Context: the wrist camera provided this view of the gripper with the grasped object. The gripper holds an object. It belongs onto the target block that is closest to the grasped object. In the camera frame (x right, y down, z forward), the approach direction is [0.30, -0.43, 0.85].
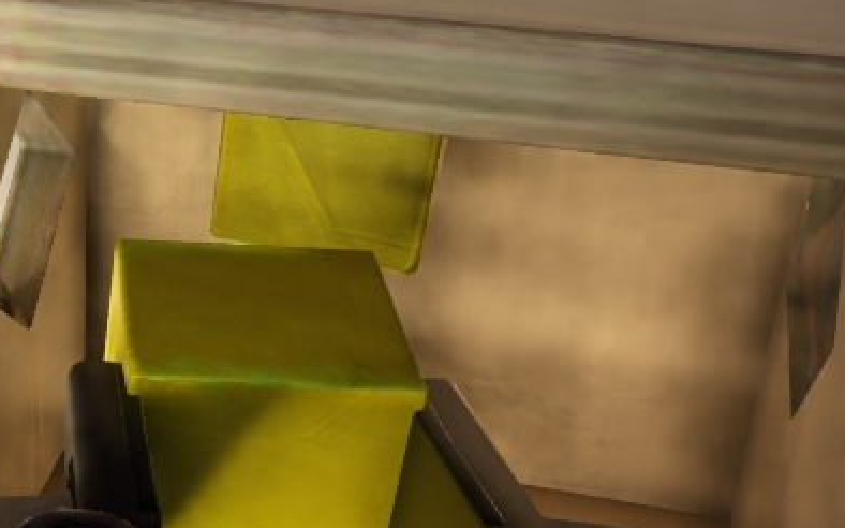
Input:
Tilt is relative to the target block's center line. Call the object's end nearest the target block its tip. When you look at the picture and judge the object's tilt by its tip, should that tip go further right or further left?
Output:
The tip should go further right.
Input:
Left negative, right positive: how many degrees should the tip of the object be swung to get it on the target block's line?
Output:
18.2°
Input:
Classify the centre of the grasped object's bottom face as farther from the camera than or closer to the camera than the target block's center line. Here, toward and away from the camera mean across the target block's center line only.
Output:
Farther
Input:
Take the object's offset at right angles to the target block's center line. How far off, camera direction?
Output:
8 mm too far from the camera.
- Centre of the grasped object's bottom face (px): (230, 350)
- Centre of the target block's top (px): (323, 165)
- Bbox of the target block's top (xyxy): [206, 47, 452, 280]
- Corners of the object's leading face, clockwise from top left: (115, 235), (375, 248), (336, 456), (95, 445)
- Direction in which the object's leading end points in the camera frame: [-0.01, -0.48, 0.88]
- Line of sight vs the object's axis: 33.9°
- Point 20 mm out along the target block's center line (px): (298, 229)
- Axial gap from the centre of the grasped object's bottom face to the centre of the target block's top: 39 mm
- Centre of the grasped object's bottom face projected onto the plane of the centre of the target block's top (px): (289, 208)
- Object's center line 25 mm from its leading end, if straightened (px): (180, 469)
